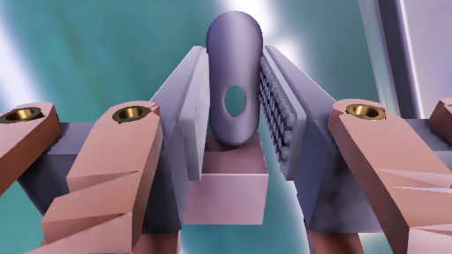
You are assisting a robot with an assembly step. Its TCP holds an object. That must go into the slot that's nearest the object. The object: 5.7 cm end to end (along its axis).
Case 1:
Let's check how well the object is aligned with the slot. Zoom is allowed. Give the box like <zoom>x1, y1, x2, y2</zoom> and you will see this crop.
<zoom>90, 0, 320, 230</zoom>
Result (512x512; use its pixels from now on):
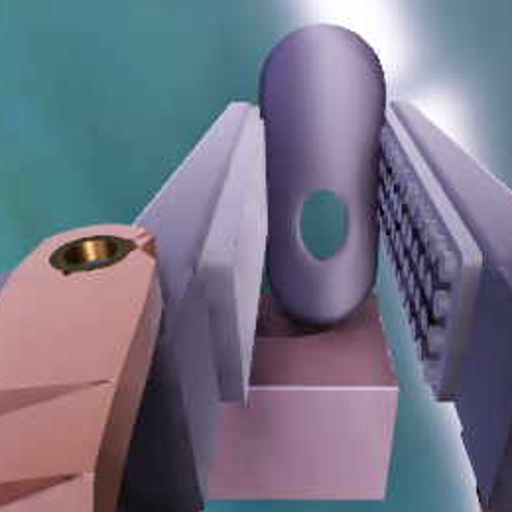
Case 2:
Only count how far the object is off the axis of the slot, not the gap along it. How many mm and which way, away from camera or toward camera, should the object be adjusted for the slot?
5.1 mm away from the camera.
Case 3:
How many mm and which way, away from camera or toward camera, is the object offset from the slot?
5.1 mm toward the camera.
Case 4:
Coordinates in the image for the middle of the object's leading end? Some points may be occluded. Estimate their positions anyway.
(321, 319)
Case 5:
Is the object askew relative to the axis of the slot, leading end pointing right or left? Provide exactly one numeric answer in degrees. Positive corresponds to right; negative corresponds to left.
1
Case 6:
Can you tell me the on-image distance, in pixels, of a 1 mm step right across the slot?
4.4
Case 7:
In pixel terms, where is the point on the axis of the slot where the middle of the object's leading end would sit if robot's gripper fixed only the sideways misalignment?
(280, 306)
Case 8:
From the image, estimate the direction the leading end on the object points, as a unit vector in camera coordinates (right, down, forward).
[0.01, 0.94, 0.34]
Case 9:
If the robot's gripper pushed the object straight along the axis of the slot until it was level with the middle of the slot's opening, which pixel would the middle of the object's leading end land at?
(321, 340)
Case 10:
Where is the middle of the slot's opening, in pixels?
(281, 327)
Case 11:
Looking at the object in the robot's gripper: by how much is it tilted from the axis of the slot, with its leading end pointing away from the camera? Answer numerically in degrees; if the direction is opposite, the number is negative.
-11
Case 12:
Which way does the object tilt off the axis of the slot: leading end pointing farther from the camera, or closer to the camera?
closer
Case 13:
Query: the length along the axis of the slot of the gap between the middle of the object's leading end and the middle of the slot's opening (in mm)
5.5 mm
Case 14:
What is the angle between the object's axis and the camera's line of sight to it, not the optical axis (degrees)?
66°
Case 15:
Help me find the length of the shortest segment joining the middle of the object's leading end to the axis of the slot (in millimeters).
10.3 mm
